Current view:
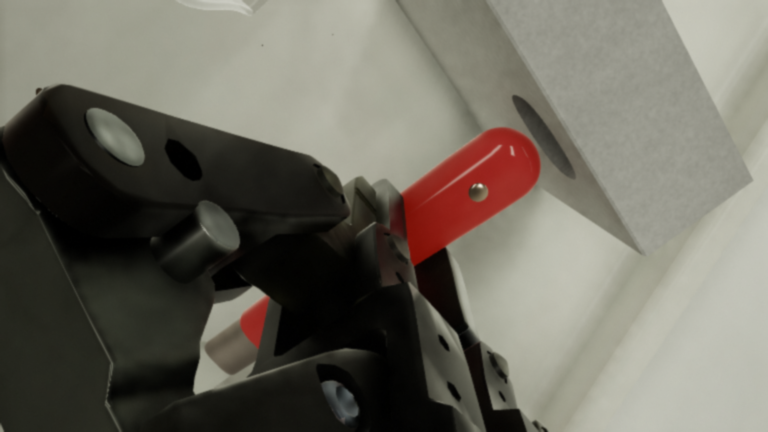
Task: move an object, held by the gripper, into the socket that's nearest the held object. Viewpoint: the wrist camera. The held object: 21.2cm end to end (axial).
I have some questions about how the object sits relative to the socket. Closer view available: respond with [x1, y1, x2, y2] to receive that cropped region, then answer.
[340, 0, 610, 270]
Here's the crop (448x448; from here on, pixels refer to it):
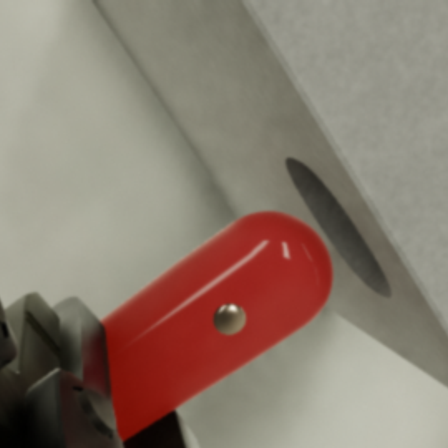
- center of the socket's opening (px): (337, 228)
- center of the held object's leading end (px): (321, 238)
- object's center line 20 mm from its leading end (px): (204, 318)
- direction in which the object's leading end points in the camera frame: [0.80, -0.56, -0.24]
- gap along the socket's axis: 2.6 mm
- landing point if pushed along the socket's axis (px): (336, 227)
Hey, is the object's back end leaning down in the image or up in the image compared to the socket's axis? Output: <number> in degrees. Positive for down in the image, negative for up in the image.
-2
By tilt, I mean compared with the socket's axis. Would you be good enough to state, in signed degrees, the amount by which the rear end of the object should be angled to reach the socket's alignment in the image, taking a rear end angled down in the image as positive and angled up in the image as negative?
+2°
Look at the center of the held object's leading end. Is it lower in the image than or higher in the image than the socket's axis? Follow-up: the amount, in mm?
0.2 mm higher
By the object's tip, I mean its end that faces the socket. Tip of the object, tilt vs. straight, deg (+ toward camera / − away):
10°
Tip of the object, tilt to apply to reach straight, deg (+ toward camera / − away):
-10°
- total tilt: 10 degrees
